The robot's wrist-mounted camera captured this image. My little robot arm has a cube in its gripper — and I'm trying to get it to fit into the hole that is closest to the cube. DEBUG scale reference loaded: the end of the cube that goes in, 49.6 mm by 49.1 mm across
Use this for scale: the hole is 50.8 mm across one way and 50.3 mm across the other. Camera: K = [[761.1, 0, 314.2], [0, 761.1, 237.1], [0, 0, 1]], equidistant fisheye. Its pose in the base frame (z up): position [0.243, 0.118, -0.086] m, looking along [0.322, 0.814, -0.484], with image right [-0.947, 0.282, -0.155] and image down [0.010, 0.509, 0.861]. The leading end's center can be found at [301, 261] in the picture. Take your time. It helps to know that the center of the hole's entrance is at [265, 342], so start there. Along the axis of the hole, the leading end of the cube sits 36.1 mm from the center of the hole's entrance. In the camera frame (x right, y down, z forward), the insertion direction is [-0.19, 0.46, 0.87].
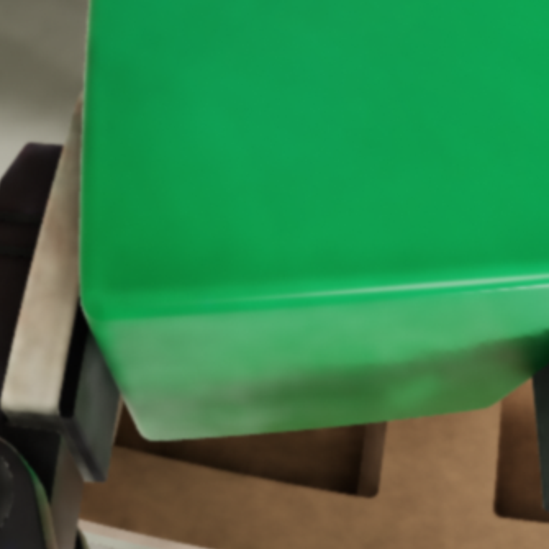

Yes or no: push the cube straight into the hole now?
No. Swing the cube's tail end 3.1° right and 2.6° farther from the camera, pivoting on its leading end. Twist it 16.4° clockwise, as seen from its tail end. Shift the cube 0.6 mm left. Then guide it straight in.
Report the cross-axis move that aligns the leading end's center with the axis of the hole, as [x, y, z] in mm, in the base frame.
[0.5, -0.3, -0.2]
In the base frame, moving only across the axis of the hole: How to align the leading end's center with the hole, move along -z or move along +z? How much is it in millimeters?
0.2 mm -z
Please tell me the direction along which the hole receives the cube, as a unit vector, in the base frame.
[0.46, 0.89, 0.00]
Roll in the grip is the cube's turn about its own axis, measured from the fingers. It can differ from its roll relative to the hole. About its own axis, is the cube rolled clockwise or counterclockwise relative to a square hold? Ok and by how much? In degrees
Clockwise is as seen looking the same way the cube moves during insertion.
10.0° counterclockwise
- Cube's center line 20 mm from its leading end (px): [318, 194]
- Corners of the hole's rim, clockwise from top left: [167, 199], [407, 254], [377, 499], [101, 442]
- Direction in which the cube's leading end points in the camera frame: [-0.12, 0.44, 0.89]
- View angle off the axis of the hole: 20.8°
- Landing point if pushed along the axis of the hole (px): [268, 344]
